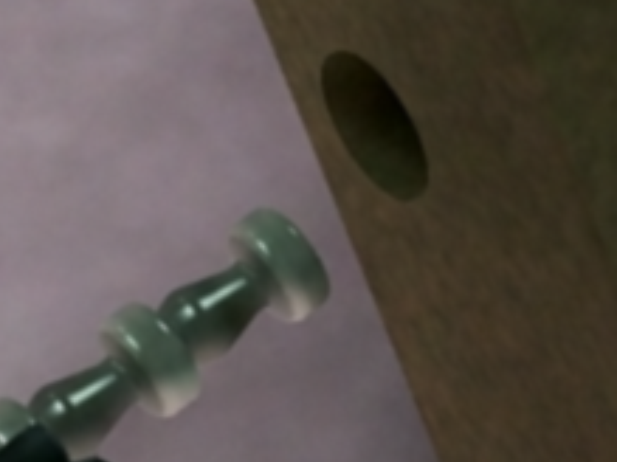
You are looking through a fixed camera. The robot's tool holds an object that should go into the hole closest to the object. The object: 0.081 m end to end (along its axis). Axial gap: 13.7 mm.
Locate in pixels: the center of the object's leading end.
(298, 249)
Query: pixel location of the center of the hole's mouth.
(374, 126)
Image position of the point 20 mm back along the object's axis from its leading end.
(141, 366)
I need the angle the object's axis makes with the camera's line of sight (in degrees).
74
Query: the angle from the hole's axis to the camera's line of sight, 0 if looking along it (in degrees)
66
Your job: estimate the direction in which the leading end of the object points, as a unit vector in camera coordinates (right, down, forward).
[0.78, -0.57, 0.24]
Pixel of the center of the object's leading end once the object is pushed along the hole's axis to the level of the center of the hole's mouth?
(407, 184)
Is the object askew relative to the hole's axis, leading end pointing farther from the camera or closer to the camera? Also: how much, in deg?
6° closer
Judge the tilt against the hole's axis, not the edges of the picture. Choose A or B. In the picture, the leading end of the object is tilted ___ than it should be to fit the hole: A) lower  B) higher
B
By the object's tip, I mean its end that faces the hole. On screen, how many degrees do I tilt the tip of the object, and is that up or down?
6°, down
